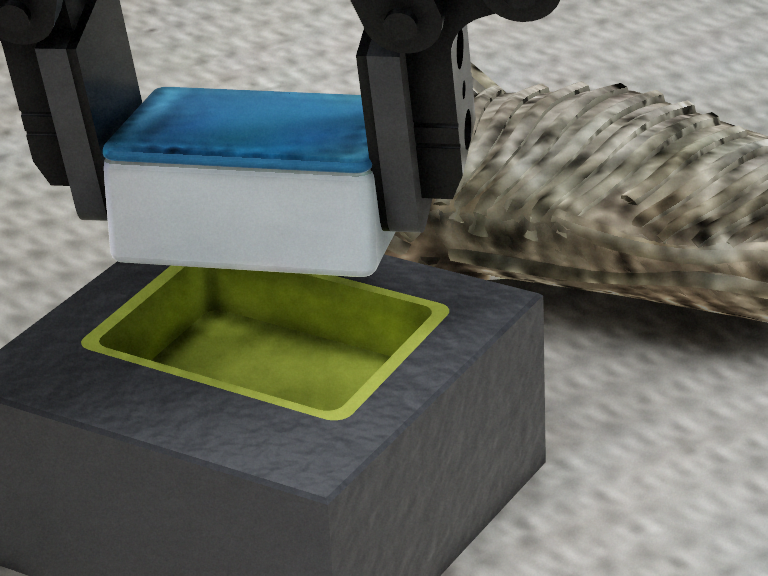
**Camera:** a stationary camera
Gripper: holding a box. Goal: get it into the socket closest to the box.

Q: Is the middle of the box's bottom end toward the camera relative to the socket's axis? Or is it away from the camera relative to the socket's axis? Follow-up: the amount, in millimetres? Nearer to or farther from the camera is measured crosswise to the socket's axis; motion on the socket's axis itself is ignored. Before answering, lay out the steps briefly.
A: Leading end at (263, 235), socket at (266, 326)
Gap along the axis ≈ 15.4 mm
Pushed straight in, it lands at (269, 315)
Its miss has a component of 10.4 px away from the camera
Scale that way ≈ 3.05 px/mm
Offset = 10.4 / 3.05 = 3.4 mm
=> away, 3.4 mm
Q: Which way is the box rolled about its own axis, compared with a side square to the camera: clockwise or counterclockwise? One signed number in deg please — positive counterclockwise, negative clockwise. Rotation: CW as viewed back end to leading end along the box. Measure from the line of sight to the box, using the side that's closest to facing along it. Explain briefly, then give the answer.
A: Across its leading end, its midline runs from (134, 228) to (395, 243)
Square to the camera, that would run from (126, 243) to (399, 227)
So it's rolled about 18° clockwise
=> -18
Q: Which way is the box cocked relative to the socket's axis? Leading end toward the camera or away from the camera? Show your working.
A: Leading end at (263, 235)
10 mm back along its center line: (260, 178)
If it were straight, that would be at (259, 181)
The difference has a component of 3.7 px away from the camera
At about 2.83 px/mm, that's 3.7 / 2.83 = 1.3 mm
Its back end leans asin(1.3 / 10) = 7° that way, so its leading end points toward the camera
=> toward
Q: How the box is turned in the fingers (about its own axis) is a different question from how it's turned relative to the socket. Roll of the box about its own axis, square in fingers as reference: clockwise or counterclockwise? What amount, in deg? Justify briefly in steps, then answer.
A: Across its leading end, its midline runs from (134, 228) to (395, 243)
Square in the fingers, that would run from (132, 230) to (397, 240)
So it's rolled about 2° clockwise
=> clockwise, 2°
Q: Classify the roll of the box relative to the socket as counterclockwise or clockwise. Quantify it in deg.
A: counterclockwise, 17°
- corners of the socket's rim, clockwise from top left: (87, 342), (207, 249), (444, 310), (332, 413)
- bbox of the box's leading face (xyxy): [101, 194, 418, 280]
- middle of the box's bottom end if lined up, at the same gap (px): (260, 245)
